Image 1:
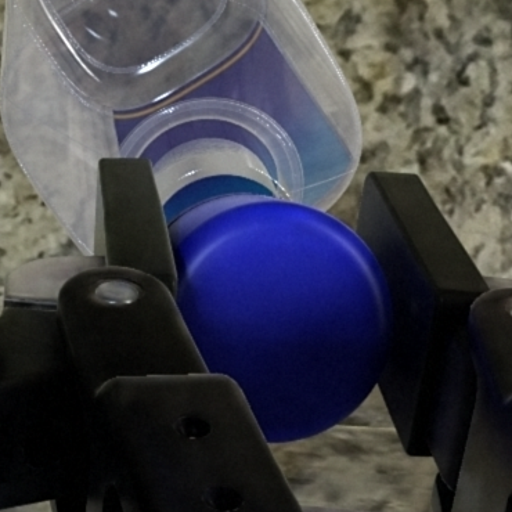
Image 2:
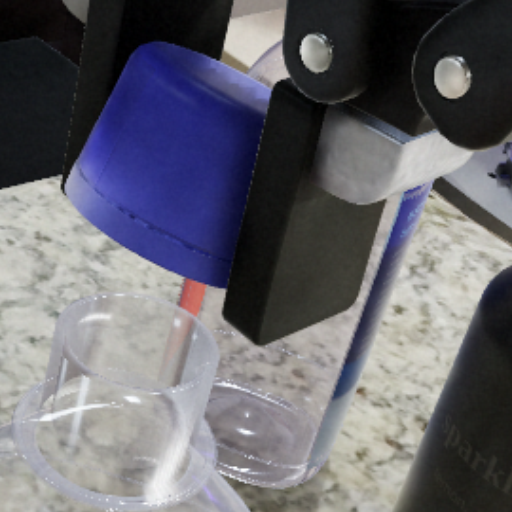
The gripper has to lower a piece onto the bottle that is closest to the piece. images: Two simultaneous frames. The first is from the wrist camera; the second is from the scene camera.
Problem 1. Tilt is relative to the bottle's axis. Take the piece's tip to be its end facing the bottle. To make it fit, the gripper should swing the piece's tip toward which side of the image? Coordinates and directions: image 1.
Right
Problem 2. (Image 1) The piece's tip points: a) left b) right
a
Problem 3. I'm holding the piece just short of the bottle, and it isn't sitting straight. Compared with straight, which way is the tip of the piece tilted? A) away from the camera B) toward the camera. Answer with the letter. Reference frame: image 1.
A
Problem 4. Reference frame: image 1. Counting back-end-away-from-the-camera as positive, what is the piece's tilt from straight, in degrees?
-19 degrees
